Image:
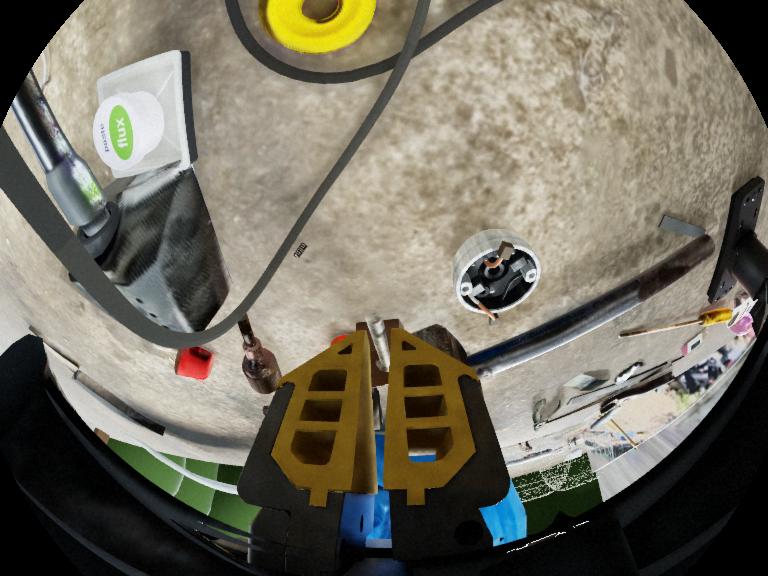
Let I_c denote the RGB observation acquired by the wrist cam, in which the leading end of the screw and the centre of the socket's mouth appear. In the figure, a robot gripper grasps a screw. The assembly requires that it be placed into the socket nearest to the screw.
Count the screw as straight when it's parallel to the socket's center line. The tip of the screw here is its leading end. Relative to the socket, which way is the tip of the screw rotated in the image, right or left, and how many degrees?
Right, 3 degrees
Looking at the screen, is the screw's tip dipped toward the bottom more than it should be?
Yes
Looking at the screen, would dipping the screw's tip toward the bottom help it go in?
No
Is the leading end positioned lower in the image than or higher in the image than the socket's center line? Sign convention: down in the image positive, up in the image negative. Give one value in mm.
2.0
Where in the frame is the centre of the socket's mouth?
[386, 363]
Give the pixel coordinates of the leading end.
[387, 365]
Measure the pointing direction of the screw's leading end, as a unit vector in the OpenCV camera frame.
[0.07, 0.48, 0.88]
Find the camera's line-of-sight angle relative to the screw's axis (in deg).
14°
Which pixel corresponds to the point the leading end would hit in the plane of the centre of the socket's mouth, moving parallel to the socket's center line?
[387, 366]
